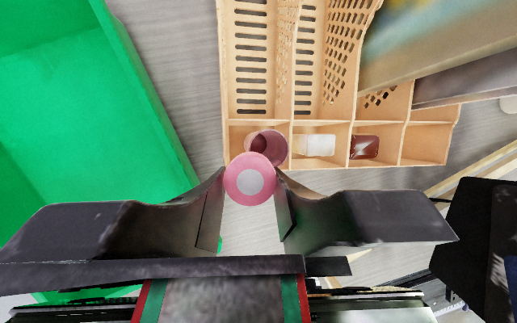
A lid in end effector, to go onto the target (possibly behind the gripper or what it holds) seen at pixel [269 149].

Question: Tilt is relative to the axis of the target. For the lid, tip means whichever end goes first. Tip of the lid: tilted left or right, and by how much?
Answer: Right by 6°
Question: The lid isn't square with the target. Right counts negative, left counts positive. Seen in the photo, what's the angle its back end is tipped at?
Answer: 6°
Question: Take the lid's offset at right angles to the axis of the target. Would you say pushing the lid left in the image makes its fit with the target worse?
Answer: Yes
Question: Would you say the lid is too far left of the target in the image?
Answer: Yes
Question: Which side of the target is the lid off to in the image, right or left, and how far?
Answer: Left, 19.2 mm
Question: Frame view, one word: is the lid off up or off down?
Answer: down
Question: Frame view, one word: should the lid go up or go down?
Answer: up
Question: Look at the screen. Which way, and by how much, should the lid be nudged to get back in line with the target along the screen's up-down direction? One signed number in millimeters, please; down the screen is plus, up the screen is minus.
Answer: -22.9 mm
